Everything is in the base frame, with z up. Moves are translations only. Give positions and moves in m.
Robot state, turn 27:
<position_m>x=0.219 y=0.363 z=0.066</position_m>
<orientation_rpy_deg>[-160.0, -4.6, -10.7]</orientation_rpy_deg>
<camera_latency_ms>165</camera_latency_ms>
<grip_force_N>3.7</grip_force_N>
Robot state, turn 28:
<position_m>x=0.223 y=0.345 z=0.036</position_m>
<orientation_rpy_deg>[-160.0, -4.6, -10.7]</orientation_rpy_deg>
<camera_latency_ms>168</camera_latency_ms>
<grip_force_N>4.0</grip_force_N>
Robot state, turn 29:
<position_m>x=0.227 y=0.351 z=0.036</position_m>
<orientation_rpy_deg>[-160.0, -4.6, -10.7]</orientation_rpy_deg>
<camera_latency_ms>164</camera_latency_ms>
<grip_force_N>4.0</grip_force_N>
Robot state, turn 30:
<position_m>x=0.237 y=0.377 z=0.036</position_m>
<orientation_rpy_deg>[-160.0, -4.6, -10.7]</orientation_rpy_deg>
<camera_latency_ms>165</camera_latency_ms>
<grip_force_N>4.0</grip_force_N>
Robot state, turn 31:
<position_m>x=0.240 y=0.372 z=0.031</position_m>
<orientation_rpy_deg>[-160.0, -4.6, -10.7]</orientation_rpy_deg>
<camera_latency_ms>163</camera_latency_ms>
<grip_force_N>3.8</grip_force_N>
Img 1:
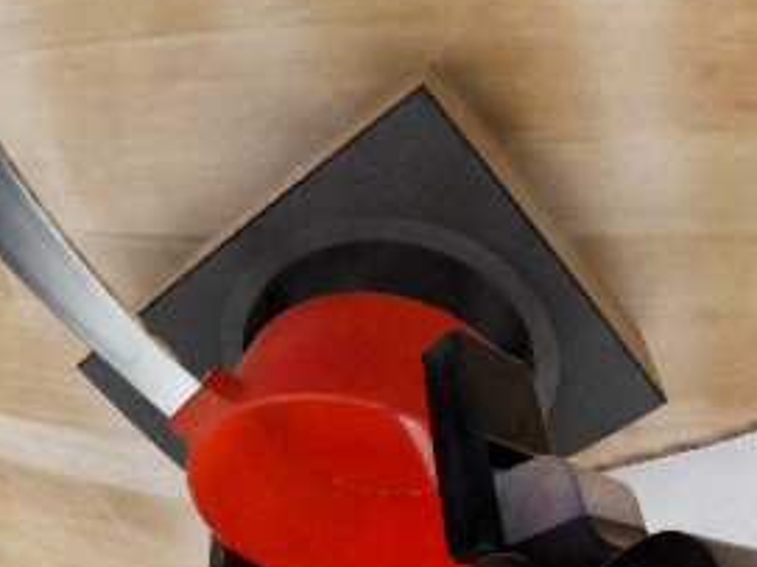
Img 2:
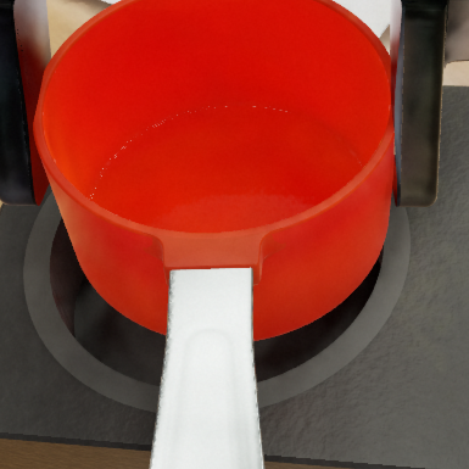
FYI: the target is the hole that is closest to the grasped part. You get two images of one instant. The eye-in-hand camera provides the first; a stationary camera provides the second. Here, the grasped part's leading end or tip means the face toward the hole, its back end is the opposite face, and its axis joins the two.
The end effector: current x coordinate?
0.240
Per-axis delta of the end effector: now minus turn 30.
x=0.003 y=-0.005 z=-0.005
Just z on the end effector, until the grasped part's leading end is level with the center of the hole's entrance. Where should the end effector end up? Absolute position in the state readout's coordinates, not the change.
x=0.240 y=0.372 z=0.026
